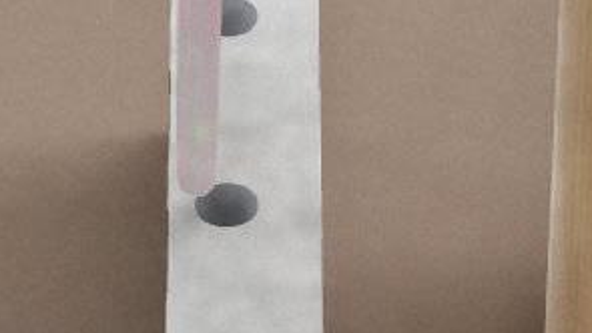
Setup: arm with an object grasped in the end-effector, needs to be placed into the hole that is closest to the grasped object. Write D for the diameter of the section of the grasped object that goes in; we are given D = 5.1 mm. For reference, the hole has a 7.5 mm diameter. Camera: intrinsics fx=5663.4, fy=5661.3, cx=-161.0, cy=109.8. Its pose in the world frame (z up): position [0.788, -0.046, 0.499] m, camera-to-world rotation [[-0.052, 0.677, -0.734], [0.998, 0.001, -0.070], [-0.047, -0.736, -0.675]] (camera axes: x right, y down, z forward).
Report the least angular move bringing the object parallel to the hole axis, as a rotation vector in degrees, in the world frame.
[1, 14, 0]

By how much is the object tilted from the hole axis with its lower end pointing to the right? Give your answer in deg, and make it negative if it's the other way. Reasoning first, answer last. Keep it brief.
Lower end at [196, 191]
10 mm back along its center line: [197, 116]
If it were straight, that would be at [195, 128]
The difference has a component of 1.7 px to the right
At about 8.66 px/mm, that's 1.7 / 8.66 = 0.2 mm
Its top leans asin(0.2 / 10) = 1° that way, so its lower end points to the left
=> -1

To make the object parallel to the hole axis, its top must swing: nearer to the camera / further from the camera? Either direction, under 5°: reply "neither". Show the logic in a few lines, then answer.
Lower end at [196, 191]
10 mm back along its center line: [197, 116]
If it were straight, that would be at [195, 128]
The difference has a component of 14.1 px further from the camera
At about 5.86 px/mm, that's 14.1 / 5.86 = 2.4 mm
Its top leans asin(2.4 / 10) = 14° that way, so its lower end points nearer to the camera
=> nearer

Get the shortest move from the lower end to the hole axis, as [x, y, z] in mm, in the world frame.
[-0.8, 3.5, 0.0]

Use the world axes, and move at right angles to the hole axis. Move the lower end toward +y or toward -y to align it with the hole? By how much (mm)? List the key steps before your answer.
Move to the right ≈ 3.5 mm, along [-0.01, 1.00, 0.00]
Move further from the camera ≈ 0.8 mm, along [-1.00, -0.01, 0.00]
y: 3.5 × 1.0 + 0.8 × -0.01 = 3.5 mm
=> +y, 3.5 mm

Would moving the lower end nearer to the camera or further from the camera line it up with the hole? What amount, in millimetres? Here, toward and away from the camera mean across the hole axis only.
further, 0.8 mm

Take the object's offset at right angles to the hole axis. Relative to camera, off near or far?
Near
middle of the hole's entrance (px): [226, 205]
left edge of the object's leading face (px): [176, 191]
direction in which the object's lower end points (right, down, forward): [0.02, 0.88, 0.48]
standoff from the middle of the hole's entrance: 2.9 mm
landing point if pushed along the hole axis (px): [196, 209]
